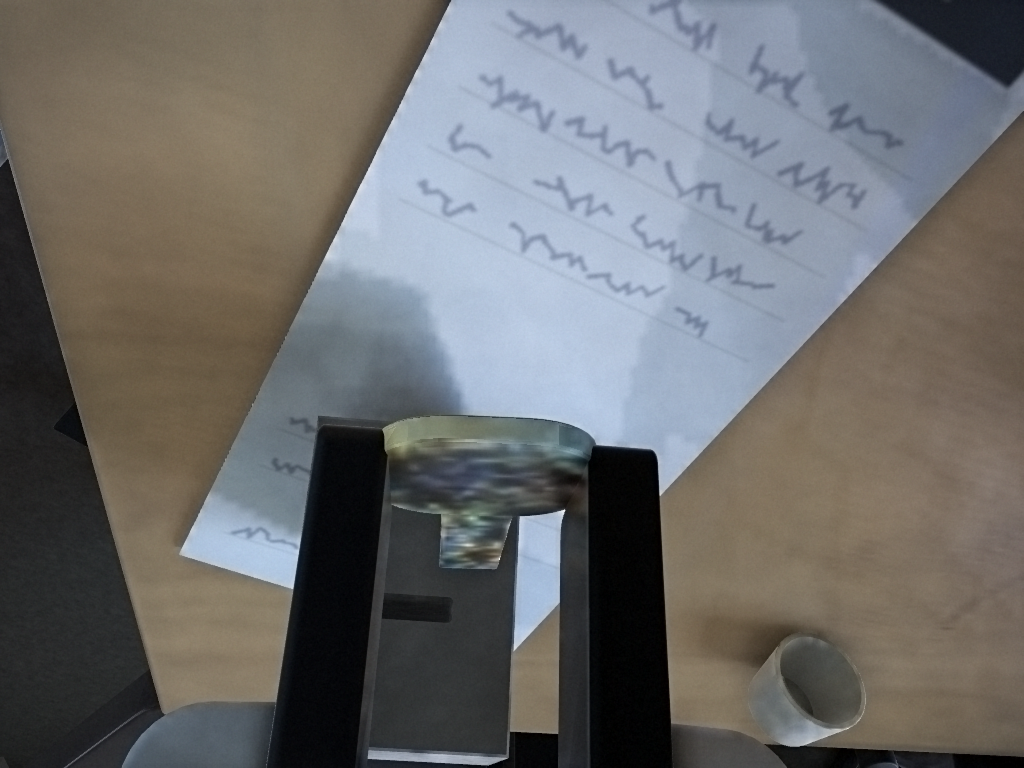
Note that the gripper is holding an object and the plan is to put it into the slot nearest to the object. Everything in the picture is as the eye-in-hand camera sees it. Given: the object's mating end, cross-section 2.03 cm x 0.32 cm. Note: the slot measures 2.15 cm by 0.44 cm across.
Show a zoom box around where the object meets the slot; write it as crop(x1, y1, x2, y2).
crop(270, 280, 750, 760)
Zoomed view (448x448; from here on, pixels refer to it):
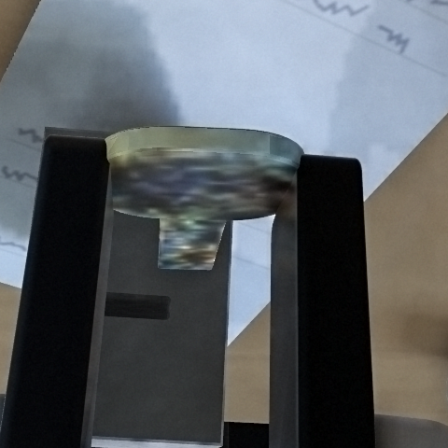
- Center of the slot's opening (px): (111, 304)
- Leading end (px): (185, 259)
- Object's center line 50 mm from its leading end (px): (205, 151)
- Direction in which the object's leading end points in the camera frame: [-0.09, 0.40, 0.91]
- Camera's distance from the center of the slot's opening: 16.7 cm
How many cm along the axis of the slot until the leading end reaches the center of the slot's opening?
Unclear from nearly end-on: about 2.1 to 3.9 cm. A look from the side would help.
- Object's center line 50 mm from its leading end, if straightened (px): (210, 151)
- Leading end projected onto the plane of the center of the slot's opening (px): (177, 292)
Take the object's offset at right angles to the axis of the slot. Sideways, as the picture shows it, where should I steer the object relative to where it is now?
Further left
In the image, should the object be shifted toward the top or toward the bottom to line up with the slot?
Toward the bottom
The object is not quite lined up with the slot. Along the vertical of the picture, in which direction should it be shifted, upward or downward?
Downward
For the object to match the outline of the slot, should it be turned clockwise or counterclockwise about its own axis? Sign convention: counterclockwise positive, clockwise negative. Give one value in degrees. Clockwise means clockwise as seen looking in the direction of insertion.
-2
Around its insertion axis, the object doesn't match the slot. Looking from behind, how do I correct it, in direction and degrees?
Clockwise by 2°
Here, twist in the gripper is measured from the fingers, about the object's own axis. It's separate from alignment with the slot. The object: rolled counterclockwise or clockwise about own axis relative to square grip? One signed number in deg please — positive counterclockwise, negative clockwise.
2
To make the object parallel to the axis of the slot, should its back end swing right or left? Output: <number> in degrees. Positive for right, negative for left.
1
